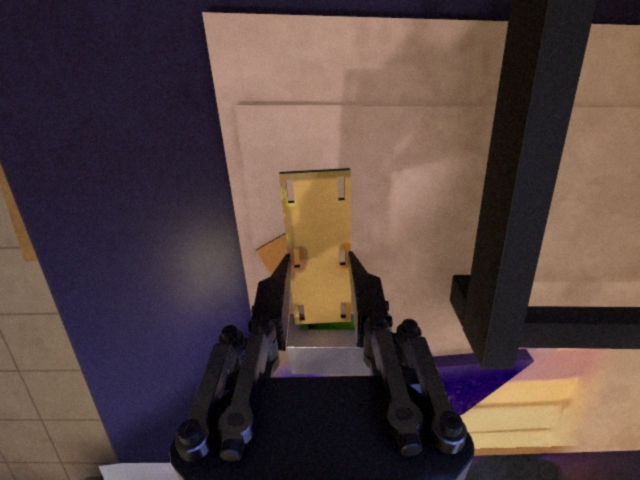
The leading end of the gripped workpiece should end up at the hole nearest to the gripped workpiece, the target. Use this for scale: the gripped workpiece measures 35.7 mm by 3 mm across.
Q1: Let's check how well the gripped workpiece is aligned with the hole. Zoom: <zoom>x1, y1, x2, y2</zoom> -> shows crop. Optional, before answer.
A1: <zoom>240, 160, 480, 400</zoom>
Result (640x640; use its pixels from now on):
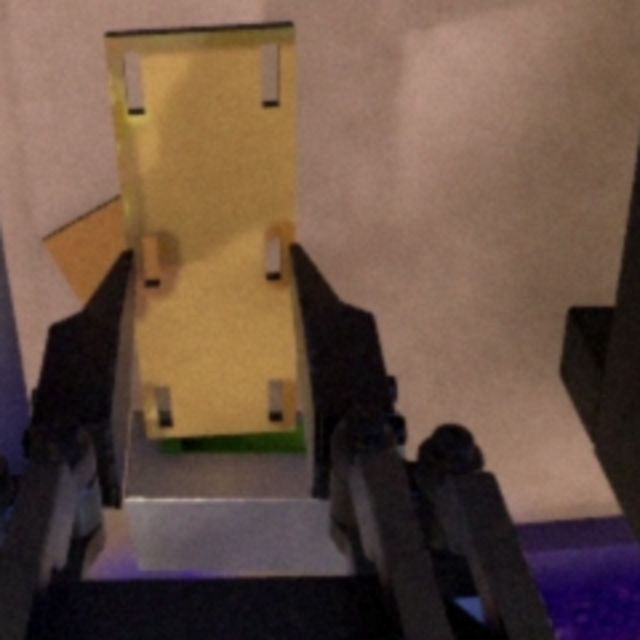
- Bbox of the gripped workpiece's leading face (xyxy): [147, 421, 295, 438]
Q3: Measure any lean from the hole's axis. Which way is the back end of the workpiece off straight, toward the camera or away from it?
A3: Away from the camera, by 15°.
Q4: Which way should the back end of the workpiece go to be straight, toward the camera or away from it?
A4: Toward the camera, by 15°.
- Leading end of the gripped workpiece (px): [221, 430]
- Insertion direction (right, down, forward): [0.03, 0.68, 0.73]
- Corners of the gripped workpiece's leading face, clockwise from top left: [147, 430], [294, 421], [295, 430], [147, 438]
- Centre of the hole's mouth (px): [260, 438]
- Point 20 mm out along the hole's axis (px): [260, 392]
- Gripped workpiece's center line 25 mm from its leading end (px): [216, 350]
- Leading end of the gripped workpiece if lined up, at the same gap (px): [260, 430]
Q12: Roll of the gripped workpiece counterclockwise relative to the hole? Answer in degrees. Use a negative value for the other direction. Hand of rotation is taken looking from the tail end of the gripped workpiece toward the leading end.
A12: 4
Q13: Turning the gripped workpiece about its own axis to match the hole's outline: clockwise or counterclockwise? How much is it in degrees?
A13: Clockwise, 4 deg
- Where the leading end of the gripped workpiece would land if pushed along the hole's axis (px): [221, 437]
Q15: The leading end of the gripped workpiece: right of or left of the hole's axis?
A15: Left
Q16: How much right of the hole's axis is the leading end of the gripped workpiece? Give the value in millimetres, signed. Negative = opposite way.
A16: -9
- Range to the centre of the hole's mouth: 25.5 cm
